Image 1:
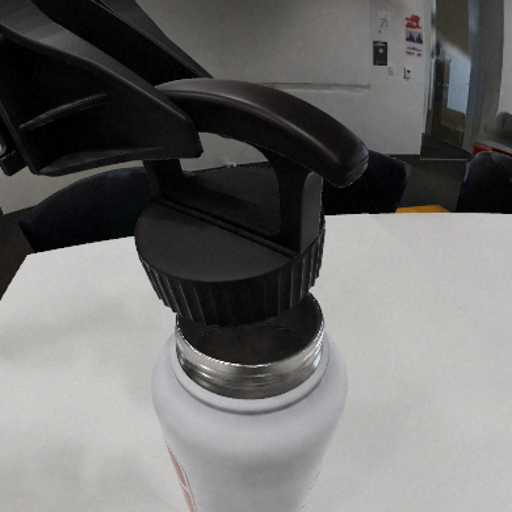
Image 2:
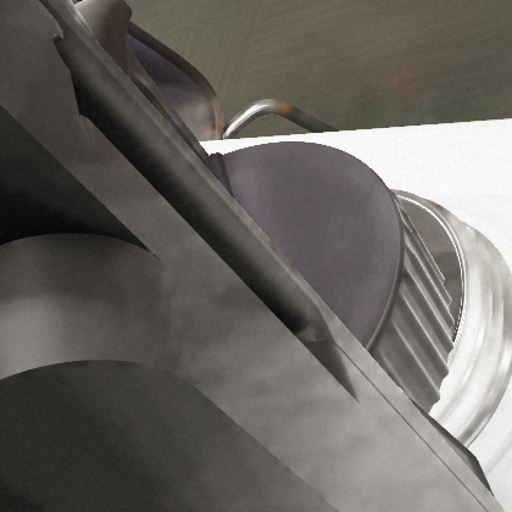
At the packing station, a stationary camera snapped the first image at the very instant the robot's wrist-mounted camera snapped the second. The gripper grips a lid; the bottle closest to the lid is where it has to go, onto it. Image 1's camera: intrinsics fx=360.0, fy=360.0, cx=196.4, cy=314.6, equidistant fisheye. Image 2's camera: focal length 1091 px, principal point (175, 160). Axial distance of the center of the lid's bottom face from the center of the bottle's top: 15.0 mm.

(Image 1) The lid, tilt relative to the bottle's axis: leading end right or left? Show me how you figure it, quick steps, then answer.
Leading end at (234, 258)
50 mm back along its center line: (214, 141)
If it were straight, that would be at (226, 131)
The difference has a component of 11.8 px left
At about 3.12 px/mm, that's 11.8 / 3.12 = 3.8 mm
Its tail end leans asin(3.8 / 50) = 4° that way, so its leading end points right
=> right

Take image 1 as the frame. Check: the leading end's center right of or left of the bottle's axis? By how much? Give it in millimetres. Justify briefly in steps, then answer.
Leading end at (234, 258), bottle at (249, 311)
Gap along the axis ≈ 15.0 mm
Pushed straight on, it lands at (236, 289)
Its miss has a component of 12.4 px left
Scale that way ≈ 2.49 px/mm
Offset = 12.4 / 2.49 = 5.0 mm
=> left, 5.0 mm

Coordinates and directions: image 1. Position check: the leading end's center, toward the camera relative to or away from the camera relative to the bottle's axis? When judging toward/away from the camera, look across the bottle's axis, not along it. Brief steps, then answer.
Image 1: leading end at (234, 258), bottle at (249, 311)
Image 2: leading end at (272, 364), bottle at (336, 316)
Let g be the gap along the axis, d the offset away from image 1's camera, and s the offset to the right in image 1
s ≈ -5.0 mm
In image 1 it looks 21.1 mm out along the axis: 0.78 g + 0.63 d + 0.01 s = 21.1
In image 2 it looks 13.5 mm across the axis (down is positive): 0.97 d + 0.24 s = 13.5
Solving: g = 14.9 mm, d = 15.2 mm
=> away

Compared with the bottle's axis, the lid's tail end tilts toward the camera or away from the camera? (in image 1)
toward
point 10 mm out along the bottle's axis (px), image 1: (248, 290)
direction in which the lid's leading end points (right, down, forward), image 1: [0.19, 0.62, 0.76]
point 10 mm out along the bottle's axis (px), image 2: (305, 295)
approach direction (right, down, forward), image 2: [0.67, 0.49, 0.56]
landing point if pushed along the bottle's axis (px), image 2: (322, 395)

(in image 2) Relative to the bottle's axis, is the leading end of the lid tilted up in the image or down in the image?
down

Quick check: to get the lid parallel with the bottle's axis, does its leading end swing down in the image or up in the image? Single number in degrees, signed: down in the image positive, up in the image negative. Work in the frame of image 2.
-12
